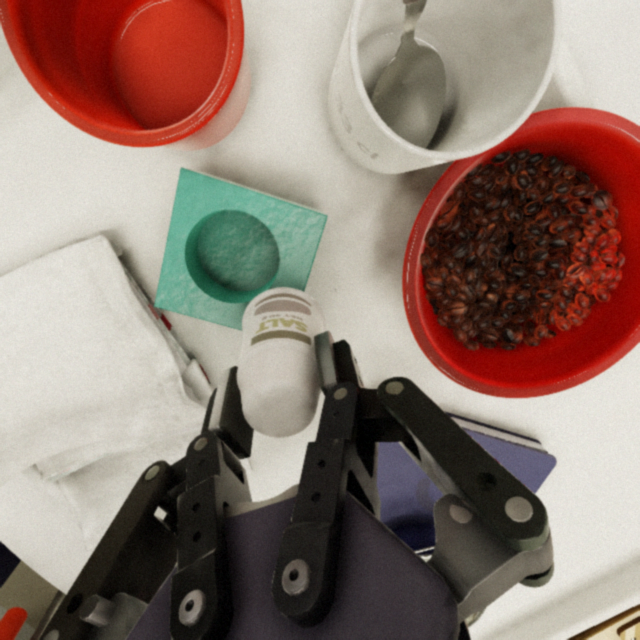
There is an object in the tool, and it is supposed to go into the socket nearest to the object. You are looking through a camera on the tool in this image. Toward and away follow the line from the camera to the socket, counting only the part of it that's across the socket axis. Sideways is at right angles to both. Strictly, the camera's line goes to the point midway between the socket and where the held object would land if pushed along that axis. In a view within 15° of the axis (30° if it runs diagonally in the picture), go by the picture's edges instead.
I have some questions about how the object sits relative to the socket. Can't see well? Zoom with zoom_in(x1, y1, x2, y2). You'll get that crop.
zoom_in(100, 110, 440, 450)
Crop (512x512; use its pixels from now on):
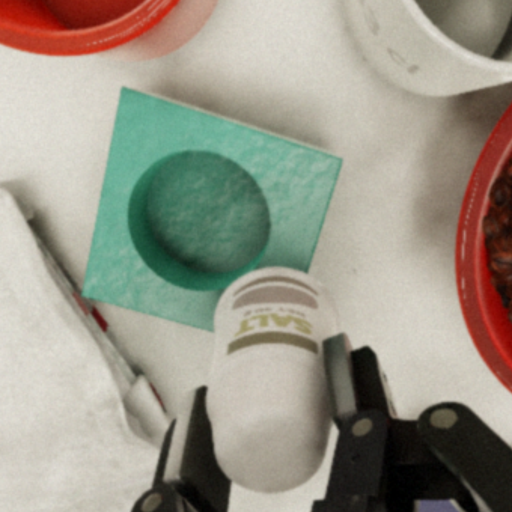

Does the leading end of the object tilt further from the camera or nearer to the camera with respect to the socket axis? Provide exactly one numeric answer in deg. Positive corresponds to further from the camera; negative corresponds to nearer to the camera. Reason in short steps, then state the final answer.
Leading end at [277, 323]
50 mm back along its center line: [273, 407]
If it were straight, that would be at [270, 382]
The difference has a component of 23.6 px further from the camera
At about 3.21 px/mm, that's 23.6 / 3.21 = 7.4 mm
Its rear end leans asin(7.4 / 50) = 9° that way, so its leading end points nearer to the camera
Answer: -9

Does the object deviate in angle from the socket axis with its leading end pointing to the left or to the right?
left

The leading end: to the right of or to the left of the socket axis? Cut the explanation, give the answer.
right

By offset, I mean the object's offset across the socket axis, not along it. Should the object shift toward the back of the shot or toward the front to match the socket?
Toward the front

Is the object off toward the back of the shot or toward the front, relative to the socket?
Toward the back
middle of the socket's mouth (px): [199, 223]
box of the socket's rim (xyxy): [127, 149, 270, 291]
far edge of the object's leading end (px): [254, 371]
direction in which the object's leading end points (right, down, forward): [-0.06, -0.47, 0.88]

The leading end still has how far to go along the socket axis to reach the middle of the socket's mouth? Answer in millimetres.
Hard to tell when looking along the axis: roughly 0 to 15 mm. A look from the side would help.
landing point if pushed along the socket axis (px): [278, 313]
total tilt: 9°
